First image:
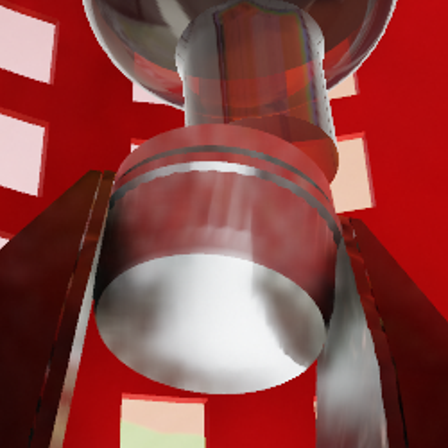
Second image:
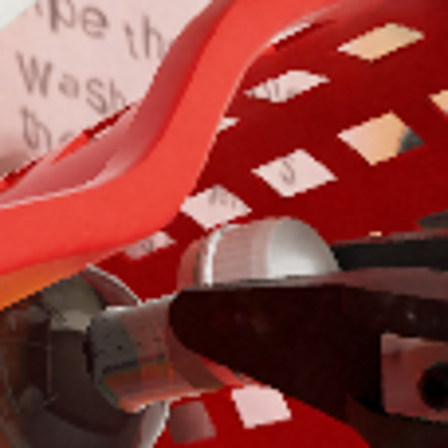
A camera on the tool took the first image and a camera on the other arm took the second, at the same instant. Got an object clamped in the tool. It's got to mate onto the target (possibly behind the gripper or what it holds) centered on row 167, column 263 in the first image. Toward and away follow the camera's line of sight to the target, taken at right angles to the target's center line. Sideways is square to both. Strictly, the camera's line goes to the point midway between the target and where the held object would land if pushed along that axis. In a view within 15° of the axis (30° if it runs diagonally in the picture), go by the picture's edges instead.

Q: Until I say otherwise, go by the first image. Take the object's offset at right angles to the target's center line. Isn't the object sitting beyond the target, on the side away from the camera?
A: Yes
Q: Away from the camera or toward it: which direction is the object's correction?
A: Toward the camera.
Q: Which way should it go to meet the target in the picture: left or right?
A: Right
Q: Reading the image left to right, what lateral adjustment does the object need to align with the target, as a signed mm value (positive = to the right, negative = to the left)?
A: +4.2 mm
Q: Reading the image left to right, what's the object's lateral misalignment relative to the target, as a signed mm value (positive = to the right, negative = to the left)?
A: -4.2 mm
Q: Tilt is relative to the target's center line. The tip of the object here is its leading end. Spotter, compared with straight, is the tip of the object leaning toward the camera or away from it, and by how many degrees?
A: Away from the camera, 2.4°
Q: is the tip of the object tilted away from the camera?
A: yes
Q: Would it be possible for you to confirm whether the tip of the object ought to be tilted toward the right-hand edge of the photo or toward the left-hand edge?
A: It ought to be tilted toward the left-hand edge.
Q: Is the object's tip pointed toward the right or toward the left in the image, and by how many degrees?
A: Toward the right, 8.0°
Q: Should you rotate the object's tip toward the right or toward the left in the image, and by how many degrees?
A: Toward the left, 8.0°
